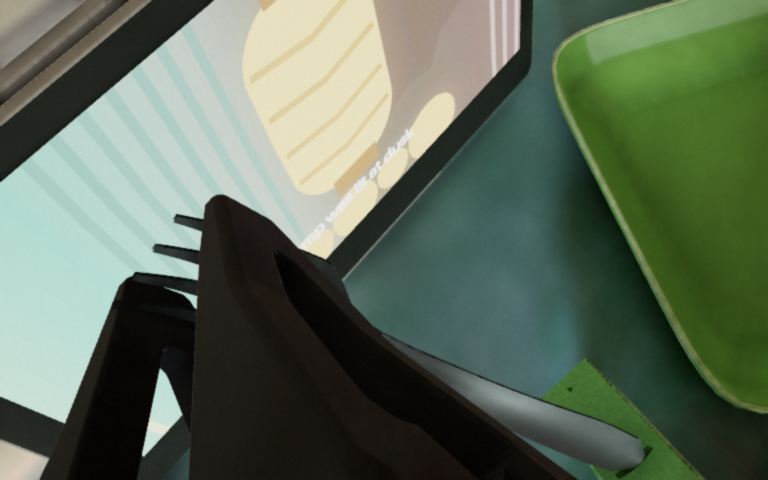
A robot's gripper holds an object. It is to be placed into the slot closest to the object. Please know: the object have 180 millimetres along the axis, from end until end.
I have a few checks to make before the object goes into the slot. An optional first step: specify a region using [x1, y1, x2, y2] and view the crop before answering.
[560, 320, 720, 480]
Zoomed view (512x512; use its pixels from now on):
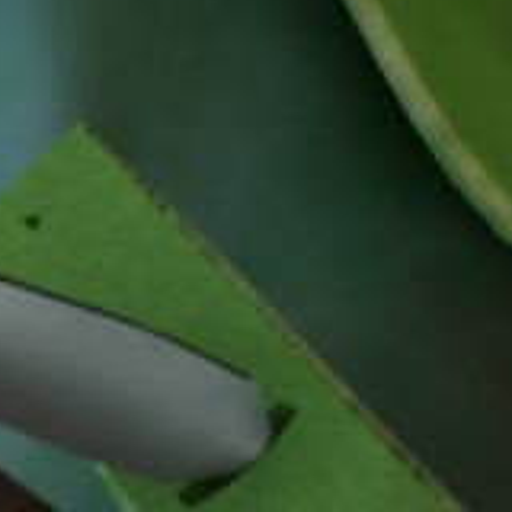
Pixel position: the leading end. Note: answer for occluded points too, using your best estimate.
(251, 452)
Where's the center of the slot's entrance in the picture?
(238, 456)
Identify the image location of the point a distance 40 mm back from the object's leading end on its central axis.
(41, 359)
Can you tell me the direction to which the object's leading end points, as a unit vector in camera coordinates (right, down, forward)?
[0.70, 0.40, 0.59]
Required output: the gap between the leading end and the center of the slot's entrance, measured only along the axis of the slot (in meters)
0.0135 m
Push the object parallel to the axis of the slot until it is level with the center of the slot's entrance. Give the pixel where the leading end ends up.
(294, 487)
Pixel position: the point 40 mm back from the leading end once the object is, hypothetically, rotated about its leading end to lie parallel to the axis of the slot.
(99, 329)
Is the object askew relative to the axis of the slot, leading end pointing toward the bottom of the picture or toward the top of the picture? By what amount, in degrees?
Up, 2 degrees
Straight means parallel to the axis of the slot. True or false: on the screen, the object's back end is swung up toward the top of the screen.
False
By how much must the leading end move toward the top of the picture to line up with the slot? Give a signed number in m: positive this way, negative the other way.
+0.0043
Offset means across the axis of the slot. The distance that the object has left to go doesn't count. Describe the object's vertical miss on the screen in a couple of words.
Too far down
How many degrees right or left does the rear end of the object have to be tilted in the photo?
9° right.
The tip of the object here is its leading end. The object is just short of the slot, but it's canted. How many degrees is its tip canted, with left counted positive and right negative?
-9°
